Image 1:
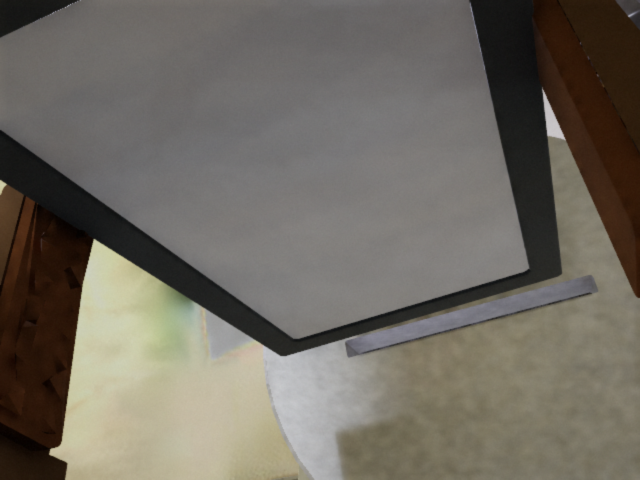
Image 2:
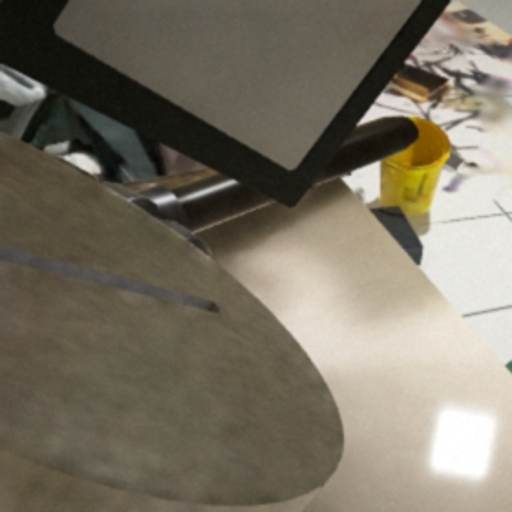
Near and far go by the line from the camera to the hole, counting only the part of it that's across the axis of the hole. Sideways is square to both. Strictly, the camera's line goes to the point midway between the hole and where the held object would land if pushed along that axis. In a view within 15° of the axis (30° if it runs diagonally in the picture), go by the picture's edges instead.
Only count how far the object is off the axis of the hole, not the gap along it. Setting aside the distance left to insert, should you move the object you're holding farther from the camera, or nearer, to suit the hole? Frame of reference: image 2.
Farther
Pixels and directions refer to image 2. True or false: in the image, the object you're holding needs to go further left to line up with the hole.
False
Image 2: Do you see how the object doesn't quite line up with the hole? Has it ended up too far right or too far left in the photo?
It's ended up too far left.
